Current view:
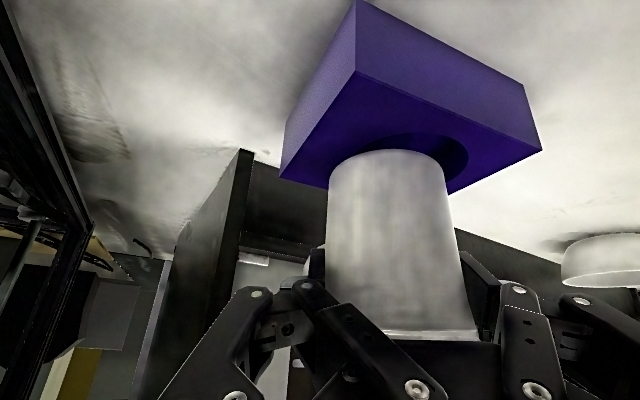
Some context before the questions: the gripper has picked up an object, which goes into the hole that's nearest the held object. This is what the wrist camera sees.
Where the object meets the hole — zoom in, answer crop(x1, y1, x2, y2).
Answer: crop(300, 90, 580, 370)
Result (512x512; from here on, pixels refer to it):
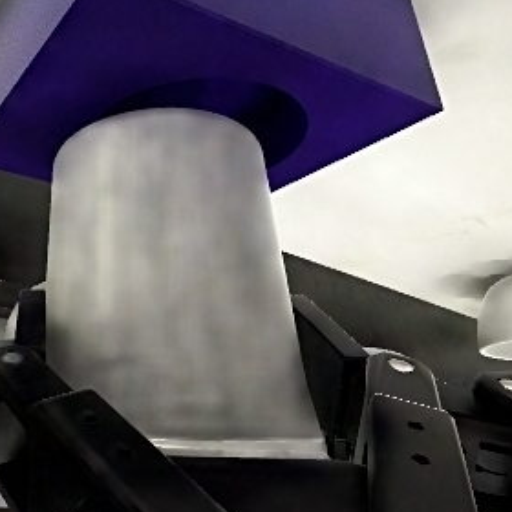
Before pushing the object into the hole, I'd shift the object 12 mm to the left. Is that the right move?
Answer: No. That move goes the wrong way. Tilt the object's back end 2 degrees toward the viewer, pivoting on its leading end. Shift the object 12 mm to the right. Then guide it straight in.
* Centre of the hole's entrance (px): (192, 142)
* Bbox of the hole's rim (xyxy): [87, 77, 308, 188]
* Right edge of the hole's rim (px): (306, 133)
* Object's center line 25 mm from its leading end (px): (157, 229)
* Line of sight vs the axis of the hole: 60 degrees
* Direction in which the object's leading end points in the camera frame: [0.03, -0.92, 0.38]
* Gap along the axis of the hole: 4 mm
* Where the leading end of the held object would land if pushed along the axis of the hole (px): (152, 145)
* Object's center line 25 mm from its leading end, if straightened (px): (156, 228)
